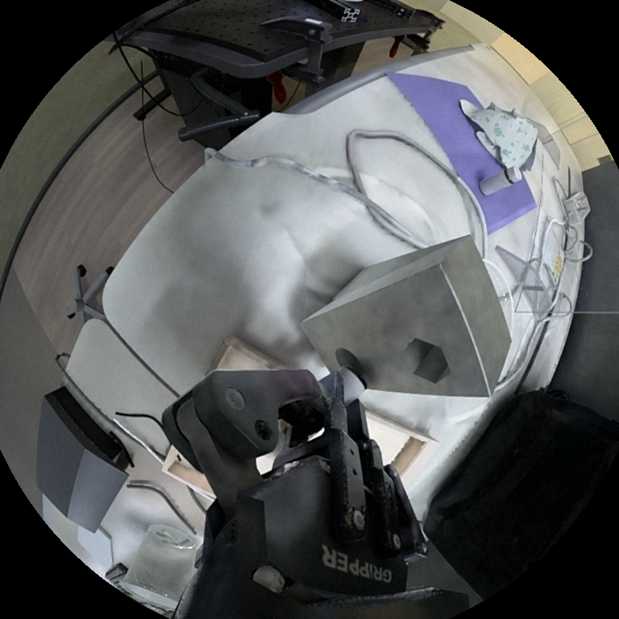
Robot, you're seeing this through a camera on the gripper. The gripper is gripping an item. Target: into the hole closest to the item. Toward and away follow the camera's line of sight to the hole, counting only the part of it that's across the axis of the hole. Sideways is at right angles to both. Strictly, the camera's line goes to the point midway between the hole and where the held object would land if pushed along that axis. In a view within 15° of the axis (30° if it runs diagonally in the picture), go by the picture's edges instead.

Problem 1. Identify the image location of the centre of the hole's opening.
(349, 364)
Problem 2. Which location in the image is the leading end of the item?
(356, 376)
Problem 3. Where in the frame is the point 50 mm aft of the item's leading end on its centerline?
(302, 423)
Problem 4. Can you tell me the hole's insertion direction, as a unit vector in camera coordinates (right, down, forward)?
[0.76, -0.47, 0.45]
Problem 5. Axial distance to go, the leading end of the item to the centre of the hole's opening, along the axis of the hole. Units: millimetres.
3 mm
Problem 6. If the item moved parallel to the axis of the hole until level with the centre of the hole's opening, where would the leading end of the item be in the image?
(359, 373)
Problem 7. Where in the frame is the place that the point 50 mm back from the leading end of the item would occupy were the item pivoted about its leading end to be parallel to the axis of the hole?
(302, 421)
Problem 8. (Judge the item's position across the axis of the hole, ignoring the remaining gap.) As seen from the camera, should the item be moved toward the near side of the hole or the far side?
far
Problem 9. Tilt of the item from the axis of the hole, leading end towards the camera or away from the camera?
Towards
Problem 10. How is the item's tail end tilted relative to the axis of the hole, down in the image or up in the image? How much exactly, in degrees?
Down, 1°
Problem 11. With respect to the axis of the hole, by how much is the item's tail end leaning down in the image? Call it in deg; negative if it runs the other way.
1
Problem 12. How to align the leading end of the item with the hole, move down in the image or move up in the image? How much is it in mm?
Up, 10 mm
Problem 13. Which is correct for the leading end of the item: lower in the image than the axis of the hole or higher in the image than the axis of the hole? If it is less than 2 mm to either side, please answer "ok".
Lower
